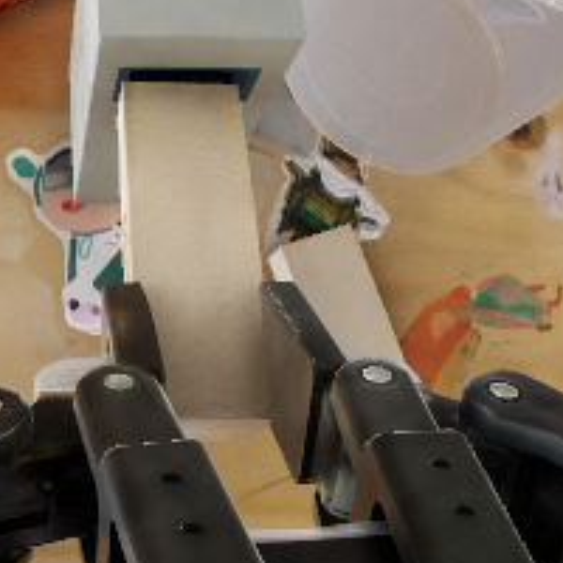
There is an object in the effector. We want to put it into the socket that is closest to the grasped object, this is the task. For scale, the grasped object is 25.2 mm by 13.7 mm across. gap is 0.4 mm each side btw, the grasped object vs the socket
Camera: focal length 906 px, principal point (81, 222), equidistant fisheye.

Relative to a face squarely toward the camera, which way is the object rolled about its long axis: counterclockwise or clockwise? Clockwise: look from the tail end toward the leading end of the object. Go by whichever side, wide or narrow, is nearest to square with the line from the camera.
Clockwise
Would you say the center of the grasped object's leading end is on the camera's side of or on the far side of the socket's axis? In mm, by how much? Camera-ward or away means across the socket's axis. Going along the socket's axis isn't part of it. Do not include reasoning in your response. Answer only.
0.0 mm
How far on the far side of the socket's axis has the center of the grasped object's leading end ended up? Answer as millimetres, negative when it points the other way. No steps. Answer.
0.0
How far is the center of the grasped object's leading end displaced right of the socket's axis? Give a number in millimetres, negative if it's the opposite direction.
-2.3
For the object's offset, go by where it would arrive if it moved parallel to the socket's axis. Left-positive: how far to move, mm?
-2.3 mm
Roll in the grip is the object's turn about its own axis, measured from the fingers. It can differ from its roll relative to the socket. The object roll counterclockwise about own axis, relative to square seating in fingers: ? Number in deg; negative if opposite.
0
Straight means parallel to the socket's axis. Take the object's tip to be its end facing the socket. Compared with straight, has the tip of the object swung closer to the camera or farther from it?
farther
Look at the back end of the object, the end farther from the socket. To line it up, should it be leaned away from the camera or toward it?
Away
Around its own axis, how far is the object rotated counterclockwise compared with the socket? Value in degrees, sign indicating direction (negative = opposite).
0
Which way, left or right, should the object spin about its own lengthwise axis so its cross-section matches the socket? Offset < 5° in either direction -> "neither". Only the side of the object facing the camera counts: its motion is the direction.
neither
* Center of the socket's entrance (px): (185, 85)
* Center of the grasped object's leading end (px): (176, 101)
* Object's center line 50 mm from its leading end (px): (193, 310)
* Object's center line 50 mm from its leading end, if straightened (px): (192, 326)
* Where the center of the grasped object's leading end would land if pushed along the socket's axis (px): (175, 86)
